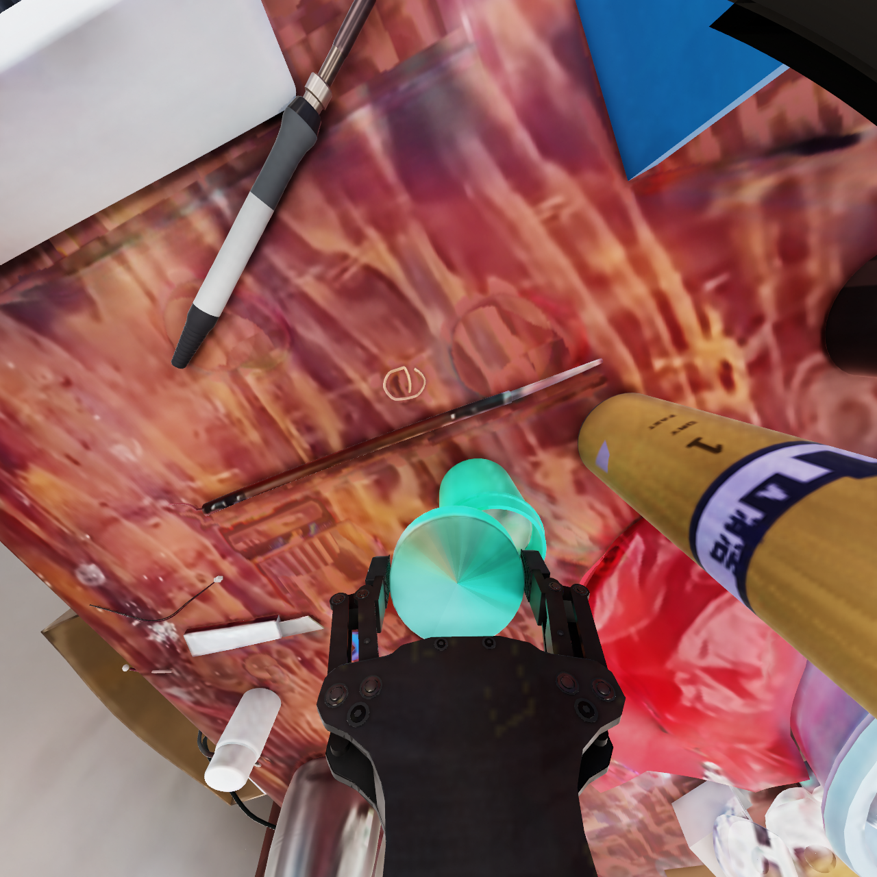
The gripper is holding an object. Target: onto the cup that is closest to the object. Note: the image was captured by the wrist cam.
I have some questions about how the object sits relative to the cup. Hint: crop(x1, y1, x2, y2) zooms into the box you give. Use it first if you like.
crop(330, 450, 640, 760)
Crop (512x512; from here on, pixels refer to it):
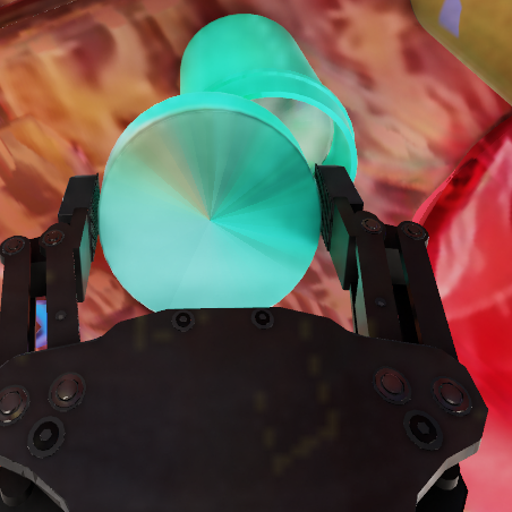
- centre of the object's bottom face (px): [206, 194]
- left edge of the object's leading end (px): [103, 213]
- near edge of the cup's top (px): [255, 91]
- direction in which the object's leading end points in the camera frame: [-0.01, -0.07, 1.00]
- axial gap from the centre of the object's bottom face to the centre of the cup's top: 9 mm
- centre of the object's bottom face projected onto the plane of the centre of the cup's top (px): [204, 174]
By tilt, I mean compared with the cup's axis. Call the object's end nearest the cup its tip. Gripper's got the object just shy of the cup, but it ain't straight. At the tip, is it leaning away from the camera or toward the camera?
Away
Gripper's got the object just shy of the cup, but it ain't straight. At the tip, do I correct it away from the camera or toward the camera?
Toward
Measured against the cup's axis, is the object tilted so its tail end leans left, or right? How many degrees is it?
2 deg right
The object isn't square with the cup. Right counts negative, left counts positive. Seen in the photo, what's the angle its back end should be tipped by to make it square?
2°
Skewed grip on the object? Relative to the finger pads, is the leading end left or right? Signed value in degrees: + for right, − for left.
0
